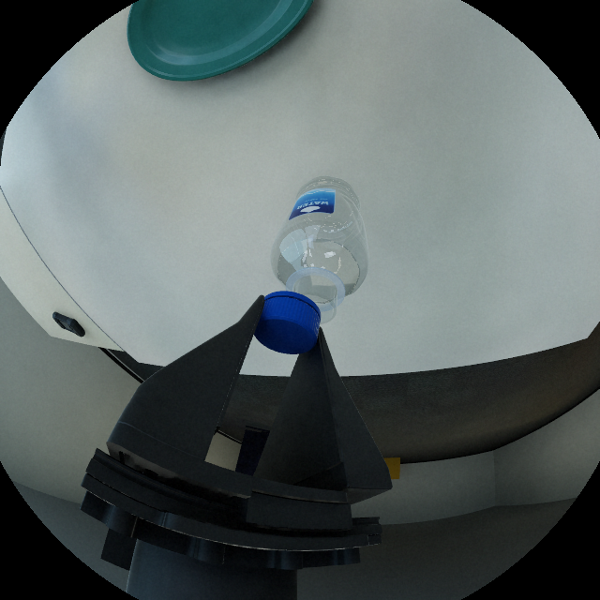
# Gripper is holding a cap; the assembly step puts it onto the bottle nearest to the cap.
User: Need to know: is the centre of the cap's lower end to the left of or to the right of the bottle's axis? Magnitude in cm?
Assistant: left, 1.04 cm
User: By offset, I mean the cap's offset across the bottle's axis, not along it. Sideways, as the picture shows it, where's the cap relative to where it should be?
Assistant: Too far left
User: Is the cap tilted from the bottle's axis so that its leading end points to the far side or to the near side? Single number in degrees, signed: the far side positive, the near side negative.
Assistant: -1
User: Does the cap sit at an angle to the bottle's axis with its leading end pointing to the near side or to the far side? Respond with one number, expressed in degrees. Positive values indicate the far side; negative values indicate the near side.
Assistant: -1
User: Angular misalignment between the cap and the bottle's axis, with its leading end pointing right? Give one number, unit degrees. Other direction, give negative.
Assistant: +1
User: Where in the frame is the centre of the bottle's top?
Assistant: (312, 309)
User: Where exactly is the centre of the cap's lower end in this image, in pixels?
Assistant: (290, 312)
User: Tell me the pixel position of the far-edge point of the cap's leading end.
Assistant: (287, 330)
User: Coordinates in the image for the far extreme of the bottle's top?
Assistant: (308, 324)
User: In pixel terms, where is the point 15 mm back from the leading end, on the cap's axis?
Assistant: (283, 338)
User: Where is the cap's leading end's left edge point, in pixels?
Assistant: (260, 306)
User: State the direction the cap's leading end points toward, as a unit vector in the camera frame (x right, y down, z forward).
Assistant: [0.17, -0.72, 0.67]
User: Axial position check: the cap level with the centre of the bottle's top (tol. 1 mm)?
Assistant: no
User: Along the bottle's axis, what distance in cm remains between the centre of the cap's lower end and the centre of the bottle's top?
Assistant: 0.39 cm
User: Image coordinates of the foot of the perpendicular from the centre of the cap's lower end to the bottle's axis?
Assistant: (311, 315)
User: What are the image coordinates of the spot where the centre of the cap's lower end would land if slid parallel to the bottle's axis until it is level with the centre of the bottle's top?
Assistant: (291, 306)
